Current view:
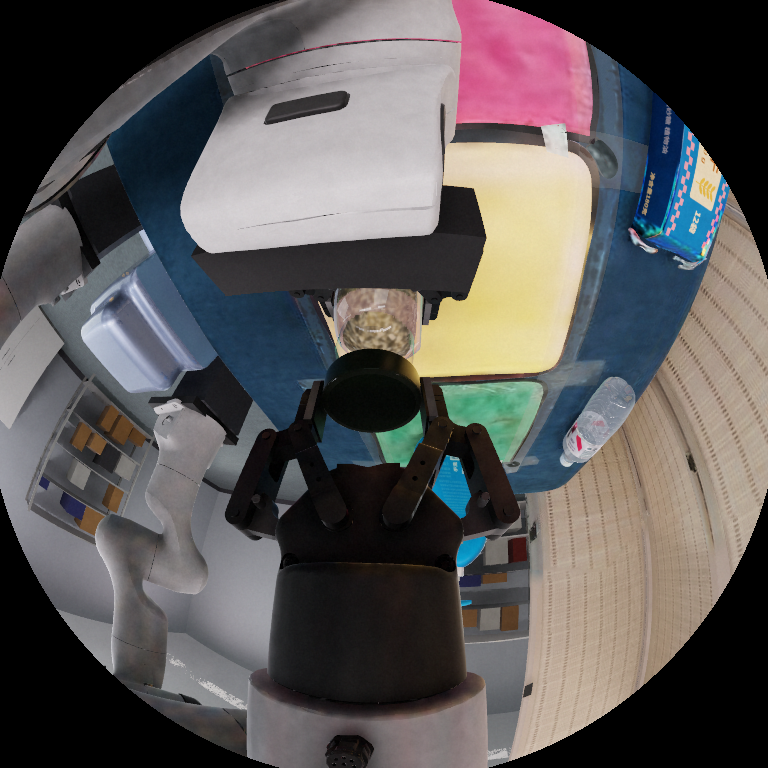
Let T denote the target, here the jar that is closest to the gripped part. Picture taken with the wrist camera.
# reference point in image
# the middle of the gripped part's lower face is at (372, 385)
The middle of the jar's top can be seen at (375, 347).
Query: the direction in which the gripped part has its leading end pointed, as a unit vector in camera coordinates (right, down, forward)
[-0.01, -0.72, 0.69]

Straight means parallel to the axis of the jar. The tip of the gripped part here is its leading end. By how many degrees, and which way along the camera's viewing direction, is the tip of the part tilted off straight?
4° away from the camera

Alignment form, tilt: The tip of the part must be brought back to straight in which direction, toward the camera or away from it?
The tip must be brought back 4° toward the camera.

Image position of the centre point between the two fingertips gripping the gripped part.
(372, 389)

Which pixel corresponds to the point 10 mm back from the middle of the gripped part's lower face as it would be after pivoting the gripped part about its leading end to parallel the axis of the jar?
(370, 396)

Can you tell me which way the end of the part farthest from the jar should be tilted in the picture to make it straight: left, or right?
Left

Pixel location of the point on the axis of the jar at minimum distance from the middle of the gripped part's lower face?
(368, 385)

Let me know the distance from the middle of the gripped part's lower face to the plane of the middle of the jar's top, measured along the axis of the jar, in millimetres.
38.3

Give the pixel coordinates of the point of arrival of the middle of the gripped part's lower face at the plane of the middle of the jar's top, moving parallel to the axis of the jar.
(378, 347)
